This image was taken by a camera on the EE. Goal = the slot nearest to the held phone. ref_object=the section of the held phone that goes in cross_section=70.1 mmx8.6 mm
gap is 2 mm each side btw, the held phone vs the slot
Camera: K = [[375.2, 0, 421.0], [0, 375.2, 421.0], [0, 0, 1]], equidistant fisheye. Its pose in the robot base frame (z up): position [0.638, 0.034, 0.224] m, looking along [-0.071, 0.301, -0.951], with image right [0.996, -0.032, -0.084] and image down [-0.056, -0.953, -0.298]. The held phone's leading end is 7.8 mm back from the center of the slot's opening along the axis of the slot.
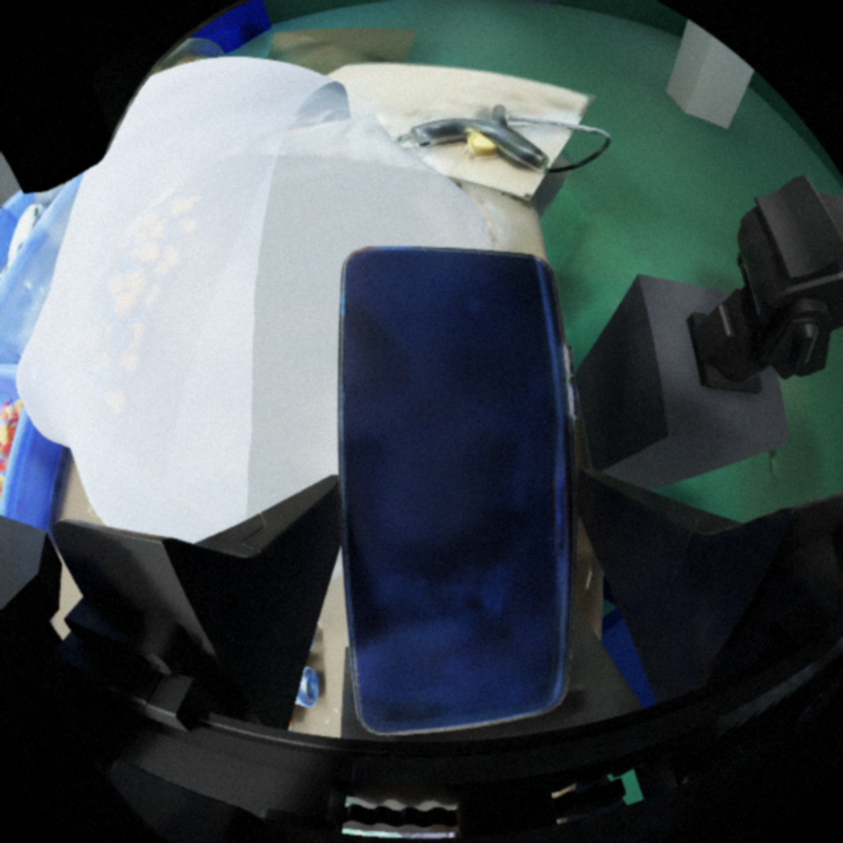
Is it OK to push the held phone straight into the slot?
Not yet. Tilt the held phone's tail end 6.3° left and 22.1° toward the camera, pivoting on its leading end. Move the held phone 9.4 mm right and 2.2 mm away from the camera. Then push it straight in.
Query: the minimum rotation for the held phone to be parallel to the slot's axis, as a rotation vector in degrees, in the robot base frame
[22, -1, 5]
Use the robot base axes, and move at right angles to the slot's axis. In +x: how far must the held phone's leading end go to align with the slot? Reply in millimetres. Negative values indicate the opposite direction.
9.3
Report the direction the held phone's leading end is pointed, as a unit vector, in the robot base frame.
[-0.01, -0.98, -0.19]
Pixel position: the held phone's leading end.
(465, 723)
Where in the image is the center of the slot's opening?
(493, 724)
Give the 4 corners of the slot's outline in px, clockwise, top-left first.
(389, 728), (583, 681), (597, 705), (391, 756)
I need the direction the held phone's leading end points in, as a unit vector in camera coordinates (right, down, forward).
[0.03, 0.99, -0.11]
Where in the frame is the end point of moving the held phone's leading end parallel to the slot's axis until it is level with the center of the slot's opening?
(467, 732)
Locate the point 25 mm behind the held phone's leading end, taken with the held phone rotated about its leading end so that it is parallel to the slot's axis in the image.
(458, 686)
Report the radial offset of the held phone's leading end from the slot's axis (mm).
9.7 mm
